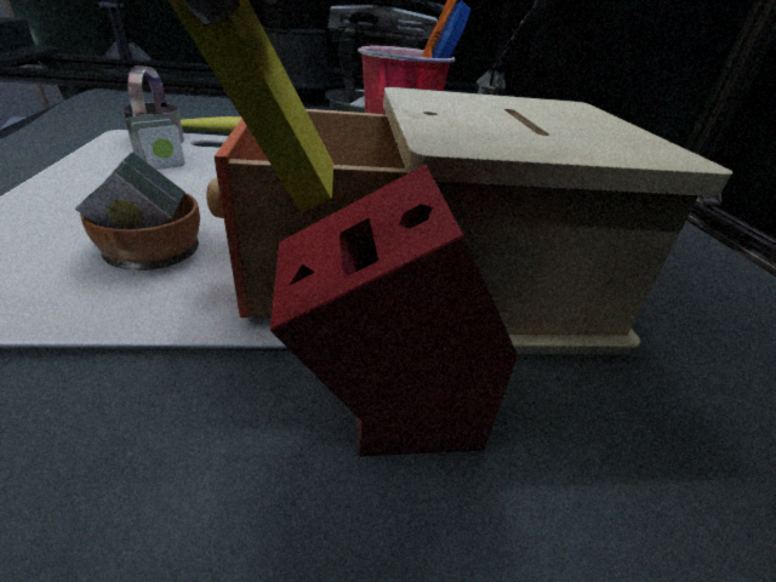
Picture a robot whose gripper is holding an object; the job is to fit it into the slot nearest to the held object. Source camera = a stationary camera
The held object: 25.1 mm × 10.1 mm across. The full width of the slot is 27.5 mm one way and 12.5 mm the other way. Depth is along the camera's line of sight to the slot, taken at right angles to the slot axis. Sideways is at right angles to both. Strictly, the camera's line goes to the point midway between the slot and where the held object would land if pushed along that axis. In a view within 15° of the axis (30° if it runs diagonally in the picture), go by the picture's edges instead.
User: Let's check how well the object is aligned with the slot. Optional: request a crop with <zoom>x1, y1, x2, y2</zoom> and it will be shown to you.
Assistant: <zoom>90, 0, 460, 370</zoom>
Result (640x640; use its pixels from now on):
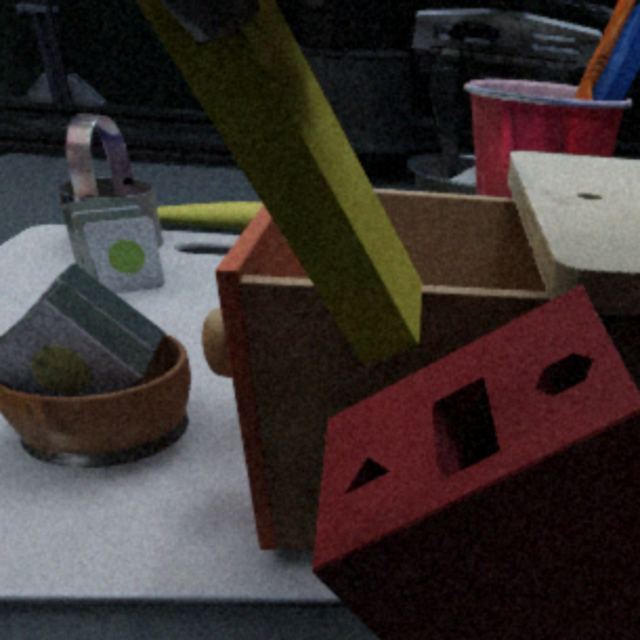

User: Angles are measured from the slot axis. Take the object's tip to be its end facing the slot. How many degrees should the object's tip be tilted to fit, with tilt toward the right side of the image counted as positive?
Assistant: 4°

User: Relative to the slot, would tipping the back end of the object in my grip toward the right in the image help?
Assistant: No

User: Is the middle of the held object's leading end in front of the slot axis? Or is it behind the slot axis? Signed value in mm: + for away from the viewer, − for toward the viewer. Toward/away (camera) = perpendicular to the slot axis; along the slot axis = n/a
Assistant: -0.3

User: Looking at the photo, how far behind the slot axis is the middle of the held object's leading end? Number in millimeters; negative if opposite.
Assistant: -0.3

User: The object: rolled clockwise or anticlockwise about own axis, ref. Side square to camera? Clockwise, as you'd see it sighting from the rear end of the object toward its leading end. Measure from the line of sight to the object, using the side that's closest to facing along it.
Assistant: Clockwise

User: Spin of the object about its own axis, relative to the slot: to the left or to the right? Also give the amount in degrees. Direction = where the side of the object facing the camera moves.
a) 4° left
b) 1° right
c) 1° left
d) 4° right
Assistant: a

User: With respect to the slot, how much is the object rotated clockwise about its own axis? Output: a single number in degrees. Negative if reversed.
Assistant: 4

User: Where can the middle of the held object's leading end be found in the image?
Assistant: [396, 324]

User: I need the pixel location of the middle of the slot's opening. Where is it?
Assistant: [462, 425]

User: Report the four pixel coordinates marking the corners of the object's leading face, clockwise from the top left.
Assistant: [377, 304], [423, 284], [419, 348], [366, 370]

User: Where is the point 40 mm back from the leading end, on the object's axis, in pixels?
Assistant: [260, 85]

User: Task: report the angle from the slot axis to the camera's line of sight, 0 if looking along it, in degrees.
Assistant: 60°

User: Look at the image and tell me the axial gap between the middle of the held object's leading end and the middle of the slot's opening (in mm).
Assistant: 24.3 mm

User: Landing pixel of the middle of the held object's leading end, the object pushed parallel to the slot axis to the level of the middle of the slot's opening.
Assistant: [464, 425]

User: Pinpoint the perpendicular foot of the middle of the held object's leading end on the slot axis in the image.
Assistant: [395, 324]
